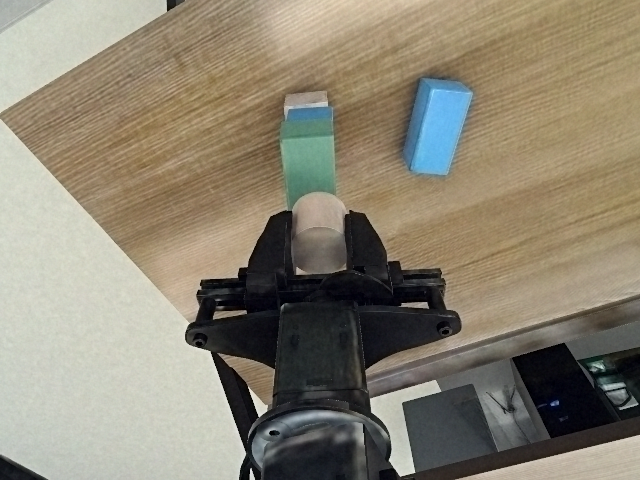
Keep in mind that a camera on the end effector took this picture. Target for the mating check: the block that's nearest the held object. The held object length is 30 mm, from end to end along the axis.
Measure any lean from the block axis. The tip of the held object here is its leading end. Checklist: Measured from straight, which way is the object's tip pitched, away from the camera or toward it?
The tip is pitched 3° toward the camera.
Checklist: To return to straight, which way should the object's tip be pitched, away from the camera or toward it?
The tip should be pitched 3° away from the camera.
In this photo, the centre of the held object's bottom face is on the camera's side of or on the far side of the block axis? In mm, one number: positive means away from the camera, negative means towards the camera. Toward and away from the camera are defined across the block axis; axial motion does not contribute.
-2
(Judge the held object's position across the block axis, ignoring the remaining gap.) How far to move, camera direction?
2 mm away from the camera.
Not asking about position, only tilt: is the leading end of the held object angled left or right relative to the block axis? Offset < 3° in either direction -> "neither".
neither
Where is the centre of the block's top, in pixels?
(310, 187)
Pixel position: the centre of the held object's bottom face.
(319, 215)
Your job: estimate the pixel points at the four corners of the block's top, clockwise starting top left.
(279, 138), (334, 135), (337, 230), (290, 232)
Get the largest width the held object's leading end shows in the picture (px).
55 px
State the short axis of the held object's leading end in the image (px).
46 px
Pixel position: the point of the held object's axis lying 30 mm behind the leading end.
(319, 251)
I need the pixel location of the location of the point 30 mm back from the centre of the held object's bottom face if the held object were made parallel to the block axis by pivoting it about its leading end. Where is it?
(319, 249)
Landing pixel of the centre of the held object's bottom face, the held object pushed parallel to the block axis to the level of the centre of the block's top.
(318, 185)
